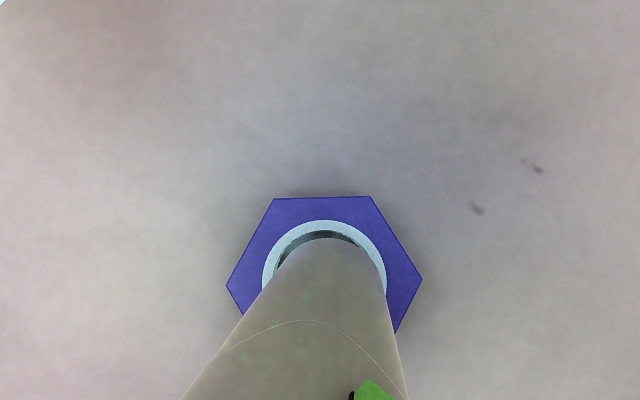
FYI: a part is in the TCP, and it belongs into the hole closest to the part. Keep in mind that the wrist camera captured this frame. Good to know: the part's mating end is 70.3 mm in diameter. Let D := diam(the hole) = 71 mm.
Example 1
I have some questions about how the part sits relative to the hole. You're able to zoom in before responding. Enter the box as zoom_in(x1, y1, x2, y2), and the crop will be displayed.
zoom_in(190, 110, 480, 400)
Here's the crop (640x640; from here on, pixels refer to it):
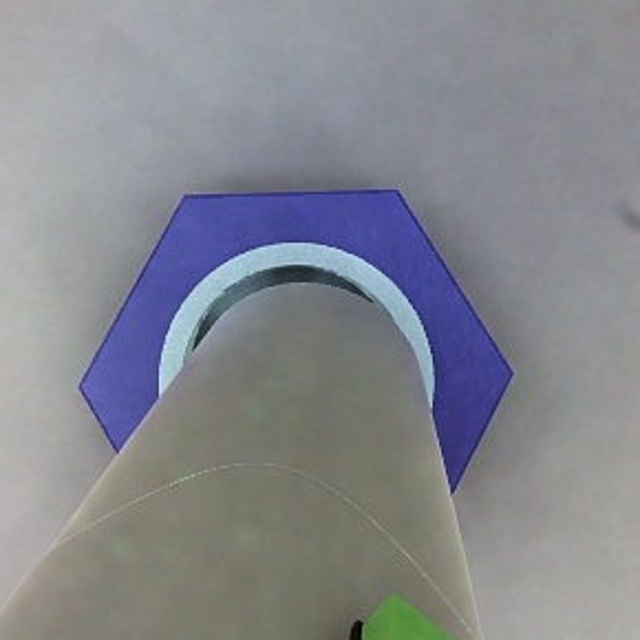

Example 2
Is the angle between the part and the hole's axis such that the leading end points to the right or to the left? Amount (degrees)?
8° right

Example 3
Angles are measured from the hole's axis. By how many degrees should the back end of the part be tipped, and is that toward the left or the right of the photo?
8°, toward the right.

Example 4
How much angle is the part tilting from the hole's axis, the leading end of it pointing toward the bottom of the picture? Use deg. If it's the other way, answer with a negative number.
-20

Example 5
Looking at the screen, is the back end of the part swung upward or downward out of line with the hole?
downward

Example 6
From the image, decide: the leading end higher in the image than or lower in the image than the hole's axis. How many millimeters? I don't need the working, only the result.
1 mm lower

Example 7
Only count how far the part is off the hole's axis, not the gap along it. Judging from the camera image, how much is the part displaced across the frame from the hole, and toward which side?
3 mm toward the right

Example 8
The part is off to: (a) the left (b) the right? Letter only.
b

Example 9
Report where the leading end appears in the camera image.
(308, 388)

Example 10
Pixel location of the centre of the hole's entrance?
(296, 380)

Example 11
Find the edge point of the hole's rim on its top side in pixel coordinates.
(296, 264)

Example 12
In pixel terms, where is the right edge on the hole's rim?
(411, 380)

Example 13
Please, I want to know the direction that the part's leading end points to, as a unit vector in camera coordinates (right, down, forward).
[0.12, -0.25, 0.96]

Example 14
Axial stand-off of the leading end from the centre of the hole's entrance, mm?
Hard to tell when looking along the axis: probably 10 to 37 mm. A look from the side would help.

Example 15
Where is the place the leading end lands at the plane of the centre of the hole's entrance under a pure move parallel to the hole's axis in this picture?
(306, 382)

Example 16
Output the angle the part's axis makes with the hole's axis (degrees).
21
